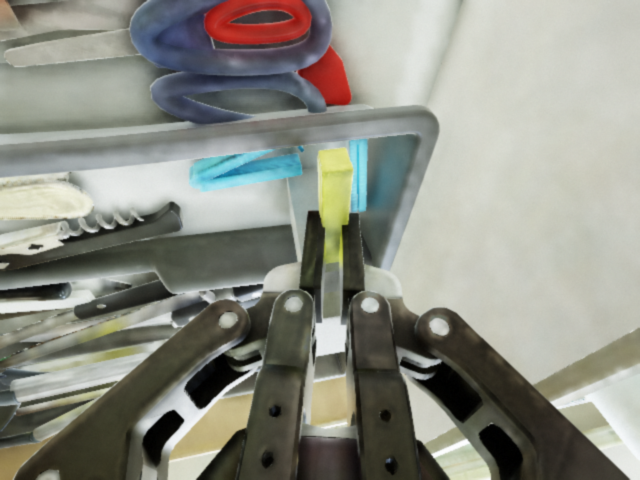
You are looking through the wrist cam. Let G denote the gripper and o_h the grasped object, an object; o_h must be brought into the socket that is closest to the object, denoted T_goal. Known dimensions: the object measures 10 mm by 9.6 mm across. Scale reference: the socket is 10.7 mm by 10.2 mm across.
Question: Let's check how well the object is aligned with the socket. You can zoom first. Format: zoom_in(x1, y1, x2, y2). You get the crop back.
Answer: zoom_in(260, 190, 390, 320)
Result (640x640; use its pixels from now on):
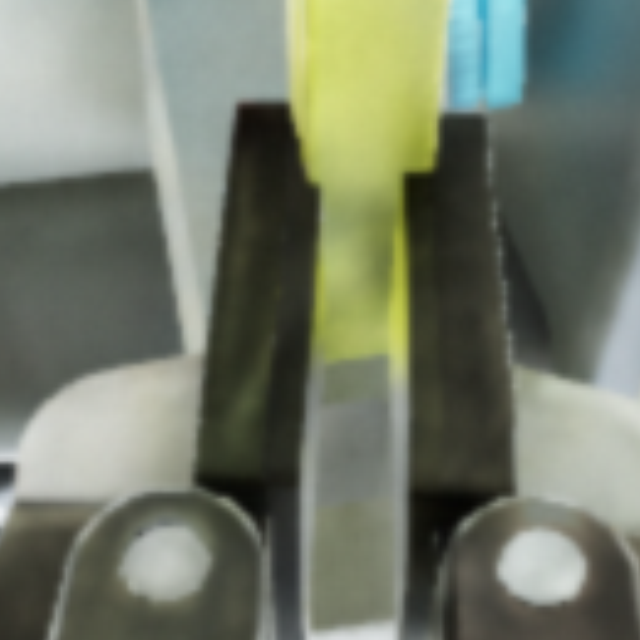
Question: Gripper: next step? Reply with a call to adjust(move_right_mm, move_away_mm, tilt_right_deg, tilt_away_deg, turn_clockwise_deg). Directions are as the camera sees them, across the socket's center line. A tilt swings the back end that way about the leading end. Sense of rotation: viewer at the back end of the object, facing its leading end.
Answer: adjust(-0.2, -7.0, 0, 6, -1)
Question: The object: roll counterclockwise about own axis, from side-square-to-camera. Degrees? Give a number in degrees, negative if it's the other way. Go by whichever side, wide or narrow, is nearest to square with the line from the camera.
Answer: +12
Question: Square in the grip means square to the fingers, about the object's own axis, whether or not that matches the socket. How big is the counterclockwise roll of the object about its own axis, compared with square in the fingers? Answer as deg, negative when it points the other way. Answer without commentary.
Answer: +12
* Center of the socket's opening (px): [344, 452]
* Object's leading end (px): [353, 317]
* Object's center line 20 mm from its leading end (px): [358, 192]
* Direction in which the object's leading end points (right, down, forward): [0.01, 0.54, 0.84]
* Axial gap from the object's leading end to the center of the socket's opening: 11.8 mm
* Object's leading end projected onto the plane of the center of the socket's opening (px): [349, 390]
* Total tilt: 6 degrees
